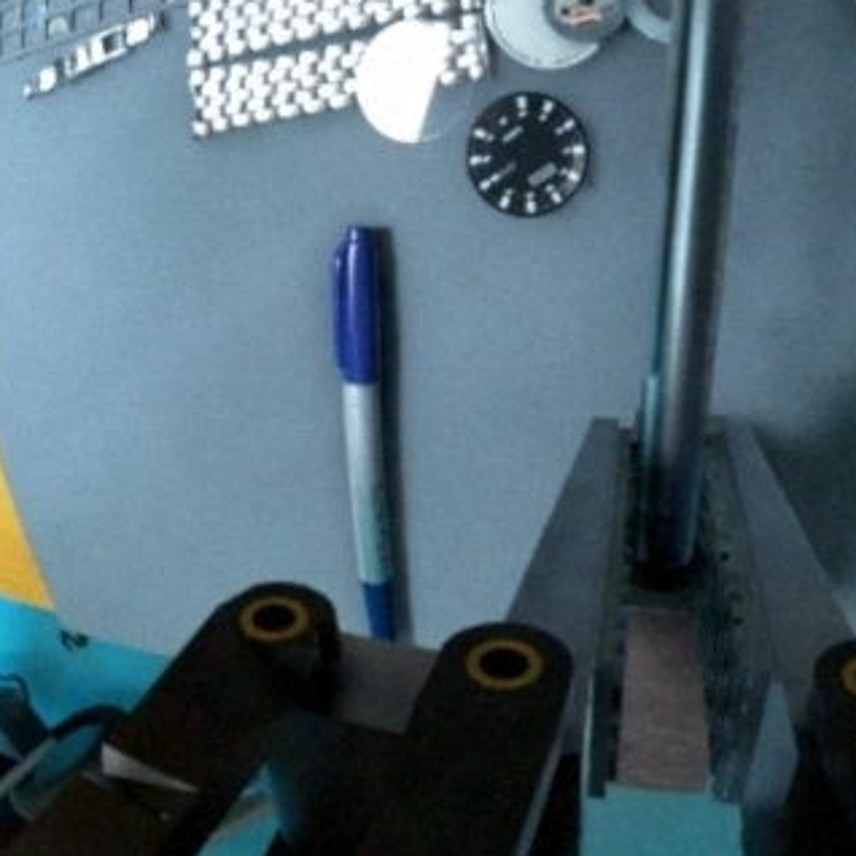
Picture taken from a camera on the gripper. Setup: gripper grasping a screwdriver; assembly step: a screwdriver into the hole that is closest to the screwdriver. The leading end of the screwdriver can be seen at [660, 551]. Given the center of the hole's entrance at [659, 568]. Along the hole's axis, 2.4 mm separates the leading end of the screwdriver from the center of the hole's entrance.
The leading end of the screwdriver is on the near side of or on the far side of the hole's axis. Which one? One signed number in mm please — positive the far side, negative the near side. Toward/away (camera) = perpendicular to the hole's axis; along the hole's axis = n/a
1.7
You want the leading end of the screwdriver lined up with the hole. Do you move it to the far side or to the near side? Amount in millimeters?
near side, 1.7 mm
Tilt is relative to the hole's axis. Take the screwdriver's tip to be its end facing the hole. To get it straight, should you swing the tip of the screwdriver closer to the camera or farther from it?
closer
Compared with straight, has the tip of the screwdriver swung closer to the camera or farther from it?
farther
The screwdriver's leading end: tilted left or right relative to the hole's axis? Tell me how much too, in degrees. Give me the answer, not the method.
0°
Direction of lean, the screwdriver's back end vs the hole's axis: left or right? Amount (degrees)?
0°
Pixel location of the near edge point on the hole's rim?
[657, 591]
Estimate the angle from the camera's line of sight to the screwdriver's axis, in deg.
55°
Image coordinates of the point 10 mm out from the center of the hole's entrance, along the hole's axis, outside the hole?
[663, 519]
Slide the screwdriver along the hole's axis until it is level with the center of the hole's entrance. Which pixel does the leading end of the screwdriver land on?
[659, 563]
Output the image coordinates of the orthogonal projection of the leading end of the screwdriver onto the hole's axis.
[660, 557]
